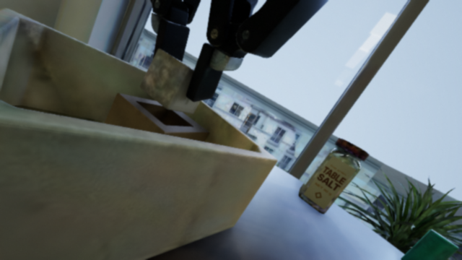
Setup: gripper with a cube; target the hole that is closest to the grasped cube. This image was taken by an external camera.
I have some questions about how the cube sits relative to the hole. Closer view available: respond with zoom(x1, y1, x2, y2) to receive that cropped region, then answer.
zoom(110, 60, 230, 180)
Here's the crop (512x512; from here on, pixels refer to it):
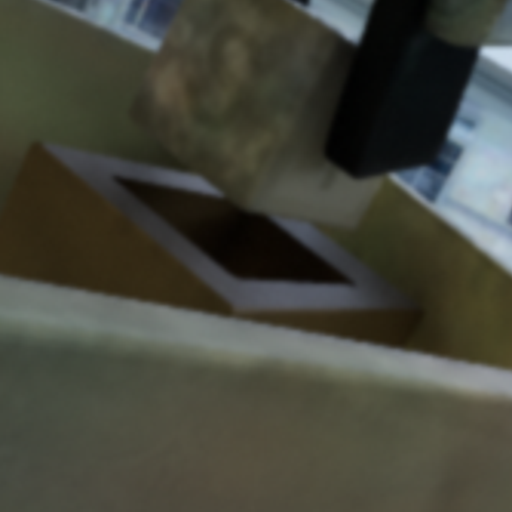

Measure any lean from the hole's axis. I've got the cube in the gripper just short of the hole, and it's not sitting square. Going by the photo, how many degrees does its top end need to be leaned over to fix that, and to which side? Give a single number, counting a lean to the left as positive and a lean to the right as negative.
2°

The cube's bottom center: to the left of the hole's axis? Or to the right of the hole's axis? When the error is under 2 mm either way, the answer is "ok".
Left
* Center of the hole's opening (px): (242, 234)
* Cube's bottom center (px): (246, 179)
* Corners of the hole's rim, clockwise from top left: (108, 174), (247, 201), (358, 285), (235, 279)
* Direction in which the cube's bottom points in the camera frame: [-0.53, 0.83, 0.19]
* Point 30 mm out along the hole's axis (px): (319, 80)
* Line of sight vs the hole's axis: 73°
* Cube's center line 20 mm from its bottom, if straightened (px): (297, 75)
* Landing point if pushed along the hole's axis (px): (225, 222)
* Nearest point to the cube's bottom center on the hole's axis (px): (264, 191)
